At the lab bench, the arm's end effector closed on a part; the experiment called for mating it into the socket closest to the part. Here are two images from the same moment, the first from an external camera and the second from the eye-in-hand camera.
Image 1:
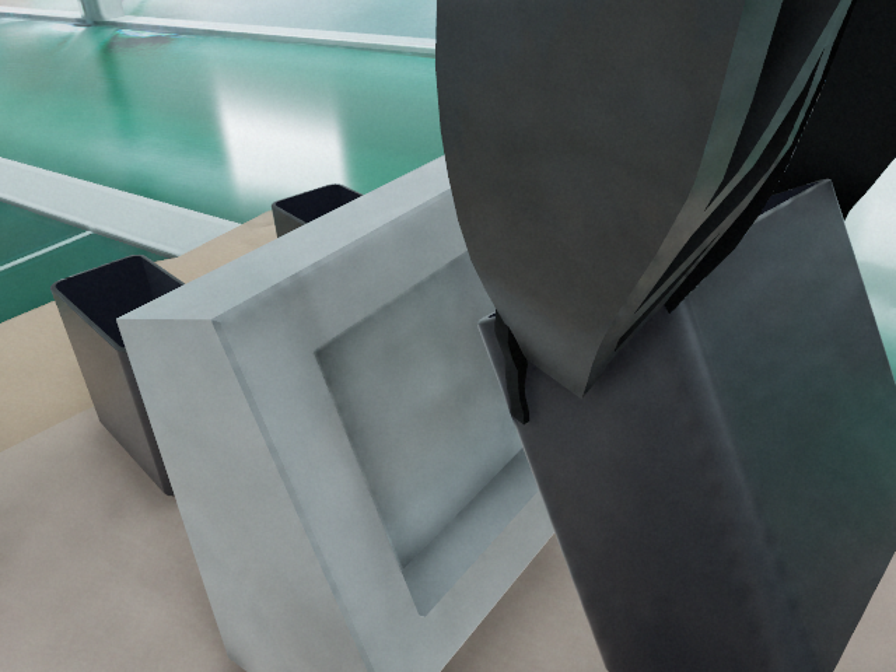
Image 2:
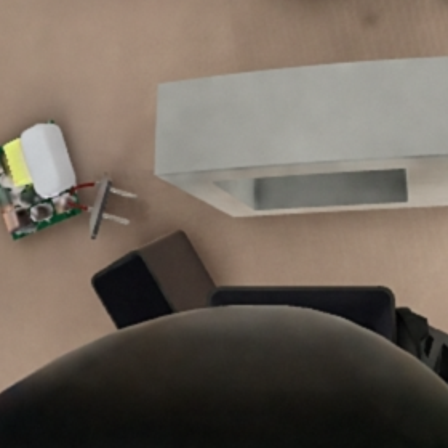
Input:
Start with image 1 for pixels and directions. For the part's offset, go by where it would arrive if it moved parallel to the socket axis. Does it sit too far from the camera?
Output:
No.
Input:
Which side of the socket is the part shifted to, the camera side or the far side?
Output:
The camera side, 7.3 mm.
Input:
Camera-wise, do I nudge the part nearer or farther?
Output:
farther
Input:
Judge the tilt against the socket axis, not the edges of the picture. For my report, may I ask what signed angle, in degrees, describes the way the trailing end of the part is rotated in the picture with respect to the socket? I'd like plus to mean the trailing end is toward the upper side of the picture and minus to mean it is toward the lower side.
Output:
+10°
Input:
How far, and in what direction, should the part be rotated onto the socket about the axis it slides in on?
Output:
9 degrees counterclockwise
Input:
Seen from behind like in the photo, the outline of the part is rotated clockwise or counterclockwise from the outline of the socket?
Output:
clockwise
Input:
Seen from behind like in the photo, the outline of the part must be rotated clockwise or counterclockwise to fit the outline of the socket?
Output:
counterclockwise
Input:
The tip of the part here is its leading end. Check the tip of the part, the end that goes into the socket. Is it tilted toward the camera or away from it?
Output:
Away from it
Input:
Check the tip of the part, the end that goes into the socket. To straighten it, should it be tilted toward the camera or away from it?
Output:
Toward the camera
